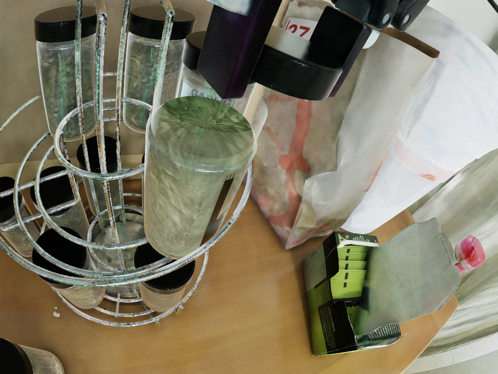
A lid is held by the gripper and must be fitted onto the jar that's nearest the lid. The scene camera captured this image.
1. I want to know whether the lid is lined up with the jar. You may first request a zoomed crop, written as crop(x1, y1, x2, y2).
crop(110, 0, 390, 280)
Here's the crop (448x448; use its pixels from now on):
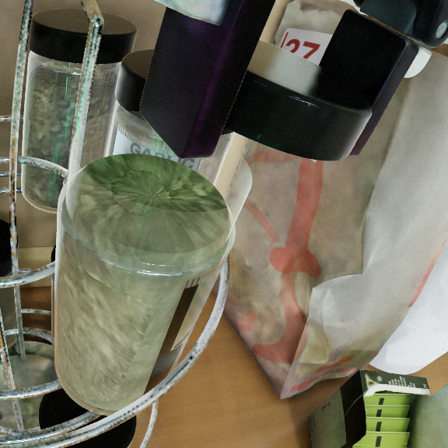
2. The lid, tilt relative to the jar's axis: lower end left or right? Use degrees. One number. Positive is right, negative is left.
0
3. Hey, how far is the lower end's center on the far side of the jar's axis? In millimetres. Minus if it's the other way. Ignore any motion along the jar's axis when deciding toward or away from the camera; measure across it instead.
19.4
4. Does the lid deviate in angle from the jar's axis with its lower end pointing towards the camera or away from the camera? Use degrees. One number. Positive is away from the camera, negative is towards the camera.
-1
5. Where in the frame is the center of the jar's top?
(152, 196)
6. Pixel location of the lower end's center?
(266, 109)
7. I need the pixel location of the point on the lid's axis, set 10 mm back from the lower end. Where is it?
(282, 73)
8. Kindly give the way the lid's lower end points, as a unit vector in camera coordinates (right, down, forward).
[-0.33, 0.63, 0.70]
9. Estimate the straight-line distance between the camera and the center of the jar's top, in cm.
9.5 cm
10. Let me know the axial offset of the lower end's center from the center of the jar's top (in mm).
22.3
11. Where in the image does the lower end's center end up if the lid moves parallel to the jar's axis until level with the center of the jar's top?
(234, 180)
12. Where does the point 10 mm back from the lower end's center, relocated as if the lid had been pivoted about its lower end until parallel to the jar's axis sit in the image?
(282, 73)
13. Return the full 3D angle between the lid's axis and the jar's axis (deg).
1
